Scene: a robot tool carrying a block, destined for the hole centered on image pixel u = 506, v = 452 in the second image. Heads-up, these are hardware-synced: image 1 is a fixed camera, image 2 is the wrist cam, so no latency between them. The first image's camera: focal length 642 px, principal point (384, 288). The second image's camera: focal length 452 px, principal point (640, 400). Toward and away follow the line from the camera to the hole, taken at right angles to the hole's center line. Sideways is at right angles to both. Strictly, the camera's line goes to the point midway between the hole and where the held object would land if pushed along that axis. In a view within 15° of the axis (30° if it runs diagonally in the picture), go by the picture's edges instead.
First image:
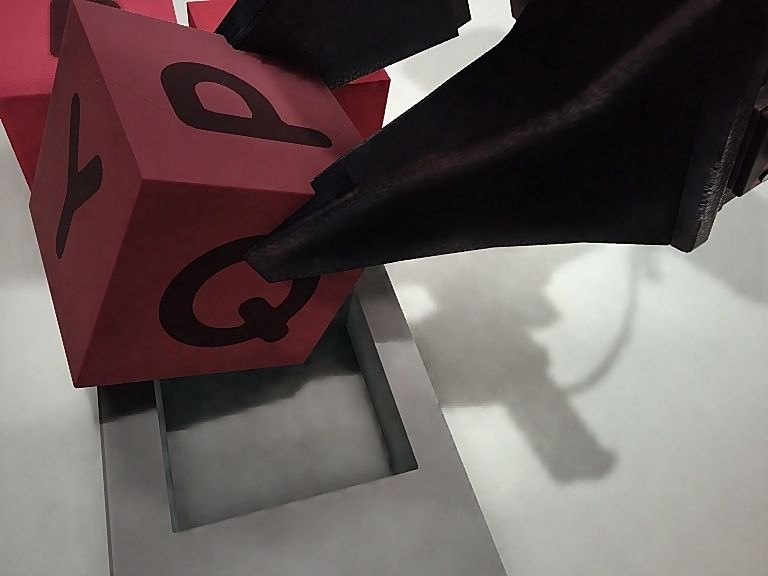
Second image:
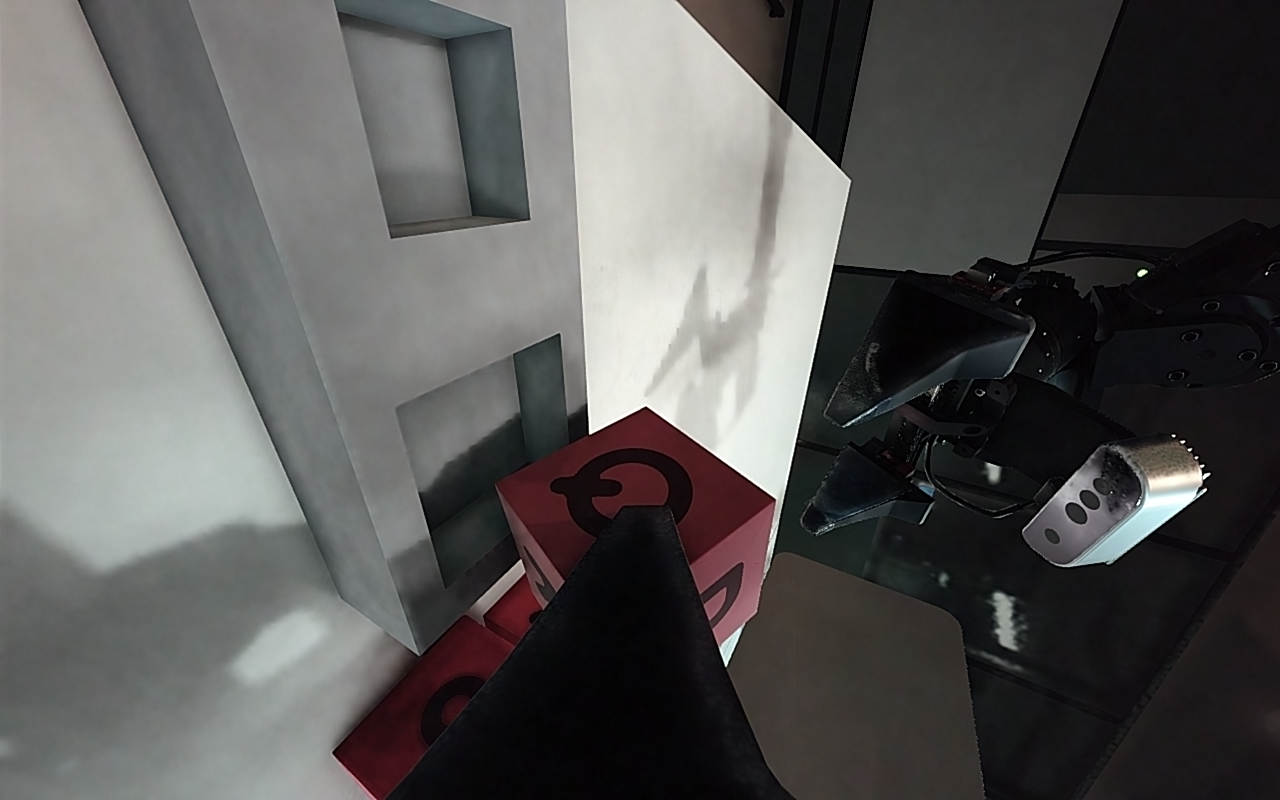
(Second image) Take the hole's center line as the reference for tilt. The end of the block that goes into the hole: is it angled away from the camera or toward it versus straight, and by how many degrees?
Away from the camera, 13°
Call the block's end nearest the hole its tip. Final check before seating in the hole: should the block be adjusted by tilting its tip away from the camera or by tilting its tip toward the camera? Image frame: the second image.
It should be adjusted by tilting its tip 13° toward the camera.
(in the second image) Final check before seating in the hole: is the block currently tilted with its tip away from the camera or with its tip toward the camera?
It is tilted with its tip 13° away from the camera.
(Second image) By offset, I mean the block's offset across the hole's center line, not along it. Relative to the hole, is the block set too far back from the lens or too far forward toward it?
Too far back from the lens, 31 mm.
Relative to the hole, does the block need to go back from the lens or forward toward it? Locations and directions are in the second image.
Forward toward the lens, 31 mm.
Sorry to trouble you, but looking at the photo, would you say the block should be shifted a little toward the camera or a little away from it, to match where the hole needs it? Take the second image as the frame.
toward
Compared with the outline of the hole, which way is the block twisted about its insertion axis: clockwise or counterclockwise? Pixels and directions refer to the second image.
It's twisted counterclockwise.
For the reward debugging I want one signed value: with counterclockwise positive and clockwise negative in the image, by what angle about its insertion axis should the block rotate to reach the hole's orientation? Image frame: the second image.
-9°
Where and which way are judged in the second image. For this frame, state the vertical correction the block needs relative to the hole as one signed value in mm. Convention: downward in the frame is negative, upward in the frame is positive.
+4 mm
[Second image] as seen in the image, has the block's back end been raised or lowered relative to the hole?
it's been lowered.
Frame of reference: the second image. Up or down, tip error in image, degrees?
Up 19°
